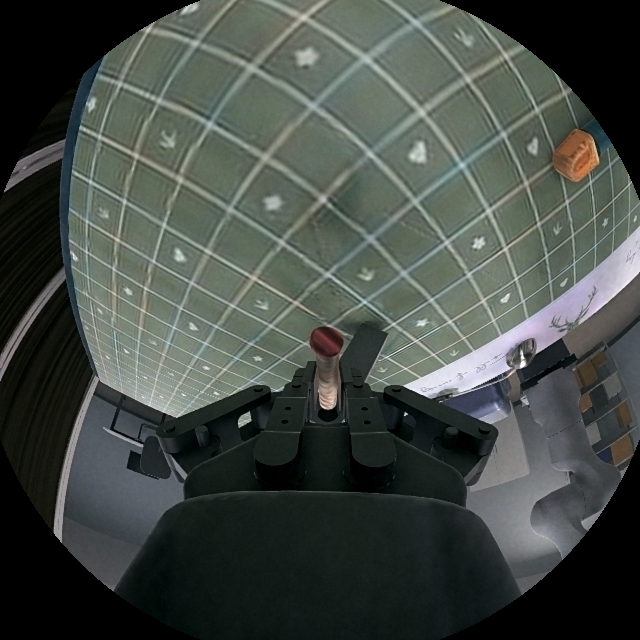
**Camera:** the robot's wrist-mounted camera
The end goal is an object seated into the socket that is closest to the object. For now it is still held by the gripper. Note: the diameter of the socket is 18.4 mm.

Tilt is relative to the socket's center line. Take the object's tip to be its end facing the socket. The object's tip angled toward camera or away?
toward

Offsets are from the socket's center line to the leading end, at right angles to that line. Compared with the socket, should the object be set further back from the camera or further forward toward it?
Further forward
